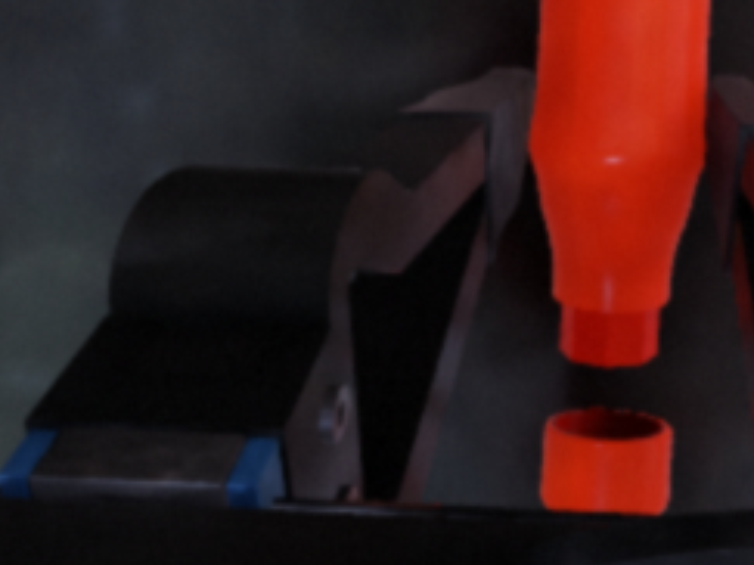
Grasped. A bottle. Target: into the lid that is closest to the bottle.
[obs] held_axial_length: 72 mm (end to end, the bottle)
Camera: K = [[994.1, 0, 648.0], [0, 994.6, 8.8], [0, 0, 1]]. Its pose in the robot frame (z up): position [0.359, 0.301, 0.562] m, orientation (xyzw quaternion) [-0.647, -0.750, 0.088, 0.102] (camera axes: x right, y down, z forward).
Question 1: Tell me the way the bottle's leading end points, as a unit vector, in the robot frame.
[0.96, 0.10, -0.25]
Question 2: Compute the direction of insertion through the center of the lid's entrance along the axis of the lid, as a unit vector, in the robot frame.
[0.99, 0.09, -0.12]
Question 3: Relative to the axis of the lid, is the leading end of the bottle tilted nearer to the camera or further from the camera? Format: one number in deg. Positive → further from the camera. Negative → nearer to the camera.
+7
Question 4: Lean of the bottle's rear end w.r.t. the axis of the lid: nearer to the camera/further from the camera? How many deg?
7° nearer
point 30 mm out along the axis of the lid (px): [619, 233]
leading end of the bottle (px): [608, 351]
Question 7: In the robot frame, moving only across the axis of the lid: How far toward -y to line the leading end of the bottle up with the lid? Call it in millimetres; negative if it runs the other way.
-1
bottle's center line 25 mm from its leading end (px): [616, 198]
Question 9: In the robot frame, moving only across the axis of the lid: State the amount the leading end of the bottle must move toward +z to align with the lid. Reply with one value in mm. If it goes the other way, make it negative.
+2
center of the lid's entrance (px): [608, 424]
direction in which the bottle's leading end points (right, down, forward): [-0.05, 1.00, -0.02]
